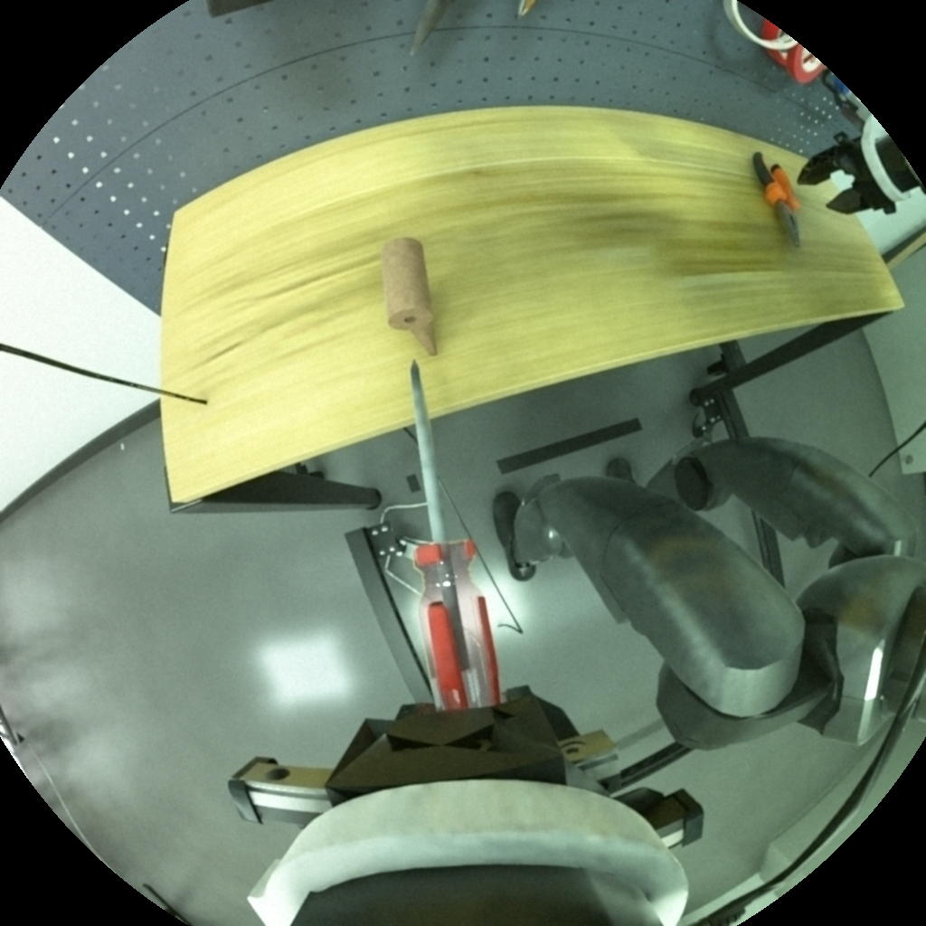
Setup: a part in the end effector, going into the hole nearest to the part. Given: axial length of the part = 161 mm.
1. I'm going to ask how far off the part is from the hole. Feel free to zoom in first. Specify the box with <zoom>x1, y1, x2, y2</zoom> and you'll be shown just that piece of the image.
<zoom>330, 280, 460, 410</zoom>
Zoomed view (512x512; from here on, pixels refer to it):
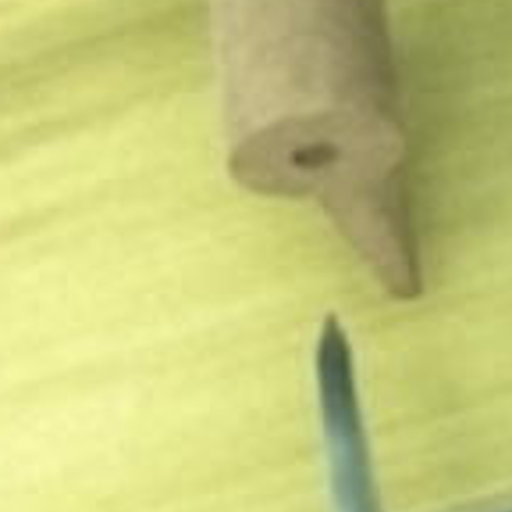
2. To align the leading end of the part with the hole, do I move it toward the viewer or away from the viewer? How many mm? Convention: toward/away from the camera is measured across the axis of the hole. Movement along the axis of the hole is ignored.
0.1 mm toward
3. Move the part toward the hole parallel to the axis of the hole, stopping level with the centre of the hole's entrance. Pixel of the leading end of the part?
(311, 157)
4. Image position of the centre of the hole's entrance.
(316, 156)
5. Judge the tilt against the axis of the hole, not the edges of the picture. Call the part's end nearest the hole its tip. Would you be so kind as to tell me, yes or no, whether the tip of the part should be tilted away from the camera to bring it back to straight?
No
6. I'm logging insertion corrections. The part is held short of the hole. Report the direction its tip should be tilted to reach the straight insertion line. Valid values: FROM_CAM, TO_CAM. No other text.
TO_CAM
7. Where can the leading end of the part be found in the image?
(331, 315)
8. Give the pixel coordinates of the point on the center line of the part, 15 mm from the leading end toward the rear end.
(346, 431)
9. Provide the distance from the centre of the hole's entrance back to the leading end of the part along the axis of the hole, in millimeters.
20.6
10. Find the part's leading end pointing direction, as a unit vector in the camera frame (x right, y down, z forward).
[-0.17, -0.95, 0.27]
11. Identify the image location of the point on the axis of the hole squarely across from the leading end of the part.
(336, 314)
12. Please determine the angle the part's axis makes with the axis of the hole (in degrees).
10
